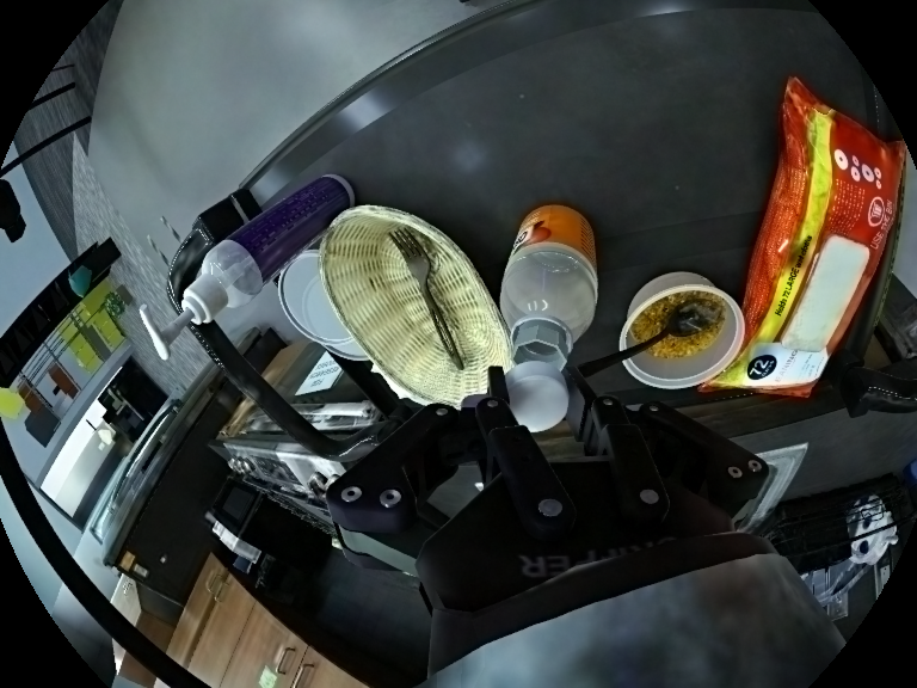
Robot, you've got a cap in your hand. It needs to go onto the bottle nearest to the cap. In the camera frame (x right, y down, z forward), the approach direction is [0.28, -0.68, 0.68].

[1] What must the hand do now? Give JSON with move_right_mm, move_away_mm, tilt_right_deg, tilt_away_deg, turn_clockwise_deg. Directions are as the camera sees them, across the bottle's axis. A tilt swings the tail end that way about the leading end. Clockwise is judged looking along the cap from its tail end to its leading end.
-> {"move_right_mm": 0.5, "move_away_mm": -10.8, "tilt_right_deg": -11, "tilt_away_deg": 16, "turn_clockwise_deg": 0}
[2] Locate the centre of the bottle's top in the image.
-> [538, 360]
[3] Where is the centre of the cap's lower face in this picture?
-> [532, 389]
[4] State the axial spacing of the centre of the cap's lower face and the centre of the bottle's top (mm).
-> 10.2
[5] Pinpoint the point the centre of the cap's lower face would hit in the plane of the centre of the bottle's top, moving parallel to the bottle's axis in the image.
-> [535, 374]
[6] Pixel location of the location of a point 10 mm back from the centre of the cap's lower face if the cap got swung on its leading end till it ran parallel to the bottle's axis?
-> [529, 405]
